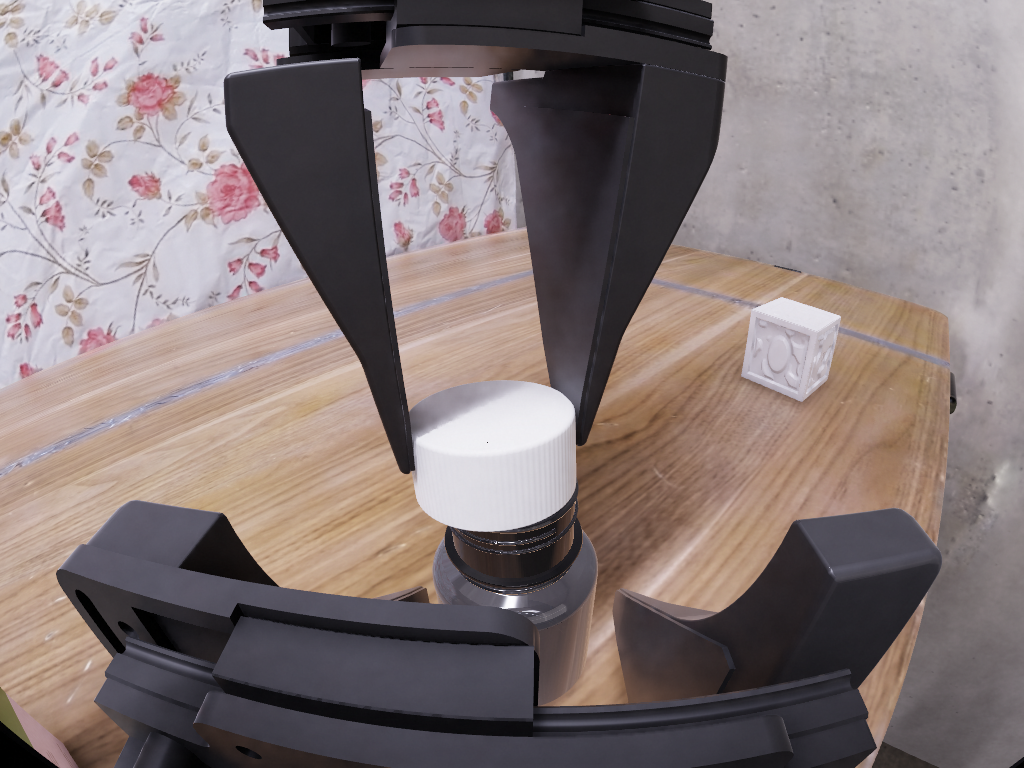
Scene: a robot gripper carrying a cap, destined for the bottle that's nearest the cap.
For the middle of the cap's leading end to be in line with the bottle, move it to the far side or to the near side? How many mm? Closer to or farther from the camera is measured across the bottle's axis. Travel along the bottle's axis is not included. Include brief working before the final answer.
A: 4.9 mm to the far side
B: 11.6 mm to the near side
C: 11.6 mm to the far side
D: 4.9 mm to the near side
Leading end at (495, 482), bottle at (510, 482)
Gap along the axis ≈ 4.0 mm
Pushed straight on, it lands at (496, 495)
Its miss has a component of 12.8 px to the near side
Scale that way ≈ 2.6 px/mm
Offset = 12.8 / 2.6 = 4.9 mm
Answer: A

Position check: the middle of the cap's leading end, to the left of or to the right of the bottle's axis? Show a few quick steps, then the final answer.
Leading end at (495, 482), bottle at (510, 482)
Gap along the axis ≈ 4.0 mm
Pushed straight on, it lands at (496, 495)
Its miss has a component of 15.1 px left
Scale that way ≈ 4.16 px/mm
Offset = 15.1 / 4.16 = 3.6 mm
Answer: left

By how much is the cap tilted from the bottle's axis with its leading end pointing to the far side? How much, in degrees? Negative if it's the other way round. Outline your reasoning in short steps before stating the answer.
If it were straight, the cap would be seen about 52° from end-on
It's seen about 58° from end-on
Its rear end leans 58 - 52 = 6° to the far side, so its leading end points to the near side
Answer: -6

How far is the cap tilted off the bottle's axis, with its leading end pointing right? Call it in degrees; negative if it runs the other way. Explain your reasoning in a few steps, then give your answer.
Leading end at (495, 482)
10 mm back along its center line: (492, 444)
If it were straight, that would be at (493, 447)
The difference has a component of 1.0 px left
At about 4.51 px/mm, that's 1.0 / 4.51 = 0.2 mm
Its rear end leans asin(0.2 / 10) = 1° that way, so its leading end points right
Answer: 1

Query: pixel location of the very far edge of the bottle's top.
(507, 444)

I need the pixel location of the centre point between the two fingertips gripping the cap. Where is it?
(486, 444)

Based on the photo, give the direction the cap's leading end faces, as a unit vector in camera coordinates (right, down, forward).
[0.06, 0.93, 0.36]
